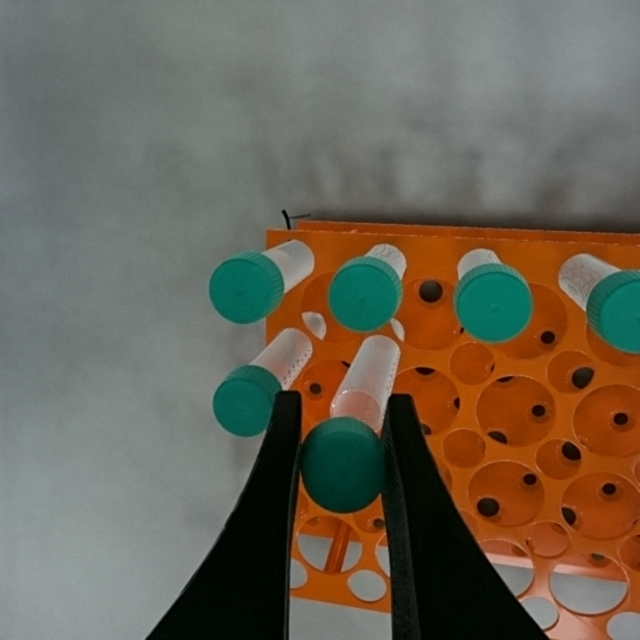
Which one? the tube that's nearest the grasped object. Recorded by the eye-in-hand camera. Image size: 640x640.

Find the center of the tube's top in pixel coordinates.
[357, 413]
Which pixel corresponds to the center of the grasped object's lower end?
[342, 458]
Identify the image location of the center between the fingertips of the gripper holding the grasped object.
[342, 410]
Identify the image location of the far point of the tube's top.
[348, 437]
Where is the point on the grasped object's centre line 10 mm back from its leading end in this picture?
[343, 471]
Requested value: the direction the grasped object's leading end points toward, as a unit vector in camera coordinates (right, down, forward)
[0.01, -0.08, 1.00]
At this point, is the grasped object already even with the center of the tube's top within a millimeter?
No
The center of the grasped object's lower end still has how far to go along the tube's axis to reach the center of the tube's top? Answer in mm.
28.4 mm
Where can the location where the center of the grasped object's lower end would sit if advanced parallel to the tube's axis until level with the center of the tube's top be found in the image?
[358, 413]
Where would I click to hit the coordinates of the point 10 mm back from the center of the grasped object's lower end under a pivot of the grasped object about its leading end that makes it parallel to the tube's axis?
[335, 477]
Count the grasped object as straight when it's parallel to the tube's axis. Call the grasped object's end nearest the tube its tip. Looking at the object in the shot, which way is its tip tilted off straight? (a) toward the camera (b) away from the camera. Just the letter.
b
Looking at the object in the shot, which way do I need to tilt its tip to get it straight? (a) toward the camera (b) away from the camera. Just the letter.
a
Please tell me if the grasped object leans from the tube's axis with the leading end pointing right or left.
Left
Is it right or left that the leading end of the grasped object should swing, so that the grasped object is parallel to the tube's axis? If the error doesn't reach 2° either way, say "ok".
Right
